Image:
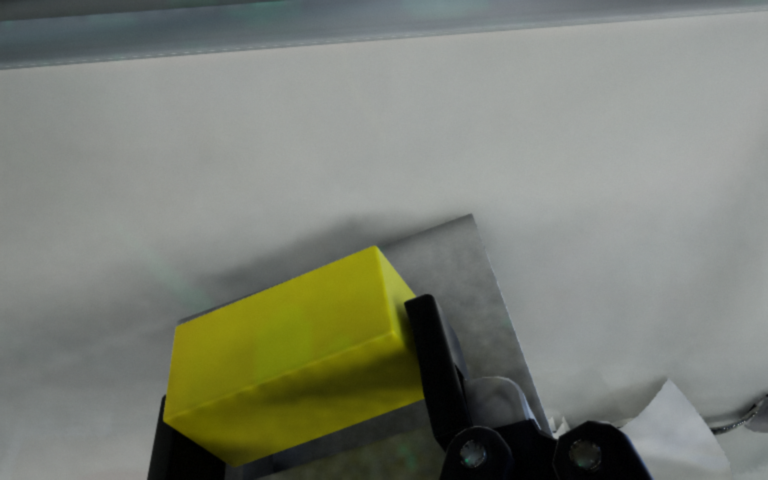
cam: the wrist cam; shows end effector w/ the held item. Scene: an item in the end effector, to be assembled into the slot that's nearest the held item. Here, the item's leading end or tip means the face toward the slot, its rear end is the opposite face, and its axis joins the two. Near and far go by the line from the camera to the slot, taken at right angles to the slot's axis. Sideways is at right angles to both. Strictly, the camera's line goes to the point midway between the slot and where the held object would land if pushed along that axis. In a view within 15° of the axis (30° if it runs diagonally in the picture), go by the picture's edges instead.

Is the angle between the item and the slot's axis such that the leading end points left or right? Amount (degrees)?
Right, 1 degree
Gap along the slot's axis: 8 mm
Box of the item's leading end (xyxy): [231, 306, 447, 470]
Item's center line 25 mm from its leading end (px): x=285, y=335
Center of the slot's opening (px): x=342, y=399
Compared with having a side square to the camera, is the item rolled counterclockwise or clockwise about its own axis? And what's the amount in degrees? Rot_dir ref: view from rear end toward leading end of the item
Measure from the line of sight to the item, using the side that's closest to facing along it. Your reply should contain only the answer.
Clockwise, 30 degrees
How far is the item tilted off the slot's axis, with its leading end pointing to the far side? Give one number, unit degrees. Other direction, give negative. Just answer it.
-3
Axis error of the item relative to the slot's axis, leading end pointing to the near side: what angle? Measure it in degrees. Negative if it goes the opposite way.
3
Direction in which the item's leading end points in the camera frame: [0.39, 0.65, 0.65]
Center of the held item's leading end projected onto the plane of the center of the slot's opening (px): x=343, y=399
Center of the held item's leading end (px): x=331, y=385
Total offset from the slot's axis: 0 mm
